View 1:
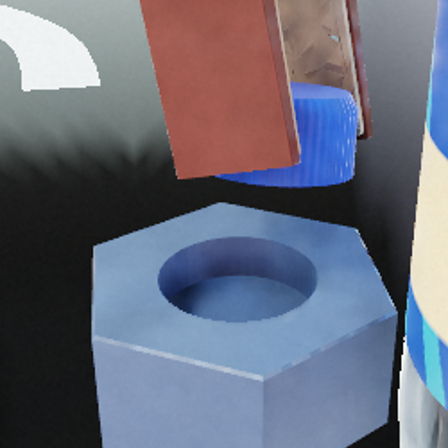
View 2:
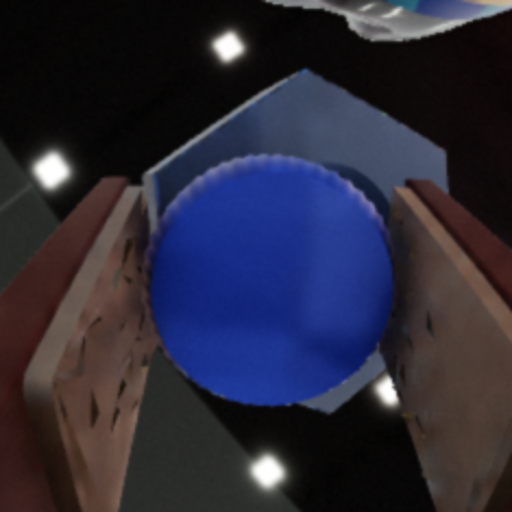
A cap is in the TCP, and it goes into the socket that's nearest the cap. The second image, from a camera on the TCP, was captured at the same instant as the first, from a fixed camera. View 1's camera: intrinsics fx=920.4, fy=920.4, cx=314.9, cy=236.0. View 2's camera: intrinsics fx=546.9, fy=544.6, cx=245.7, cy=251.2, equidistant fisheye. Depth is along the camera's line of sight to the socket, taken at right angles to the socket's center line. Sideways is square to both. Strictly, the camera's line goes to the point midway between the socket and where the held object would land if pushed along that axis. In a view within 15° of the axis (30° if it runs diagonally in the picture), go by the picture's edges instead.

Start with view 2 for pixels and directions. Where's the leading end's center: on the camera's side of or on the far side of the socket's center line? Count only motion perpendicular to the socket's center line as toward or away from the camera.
camera's side

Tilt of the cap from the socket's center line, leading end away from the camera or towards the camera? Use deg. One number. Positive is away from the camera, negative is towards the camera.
11

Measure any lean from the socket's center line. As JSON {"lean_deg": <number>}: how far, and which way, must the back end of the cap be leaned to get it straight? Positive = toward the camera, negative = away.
{"lean_deg": -11}

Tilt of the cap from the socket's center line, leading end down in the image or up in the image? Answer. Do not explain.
up
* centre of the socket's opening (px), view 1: [238, 276]
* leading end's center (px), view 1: [277, 169]
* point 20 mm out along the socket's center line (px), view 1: [237, 184]
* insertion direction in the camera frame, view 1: [-0.04, 0.87, 0.49]
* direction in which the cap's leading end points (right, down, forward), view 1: [-0.07, 0.96, 0.27]
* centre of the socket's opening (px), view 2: [322, 250]
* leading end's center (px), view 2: [265, 264]
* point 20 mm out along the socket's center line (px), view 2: [375, 267]
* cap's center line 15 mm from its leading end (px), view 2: [273, 293]
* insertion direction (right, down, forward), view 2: [-0.25, -0.13, 0.96]
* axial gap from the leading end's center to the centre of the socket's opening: 17 mm
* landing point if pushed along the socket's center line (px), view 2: [237, 249]
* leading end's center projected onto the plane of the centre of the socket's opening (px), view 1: [275, 242]
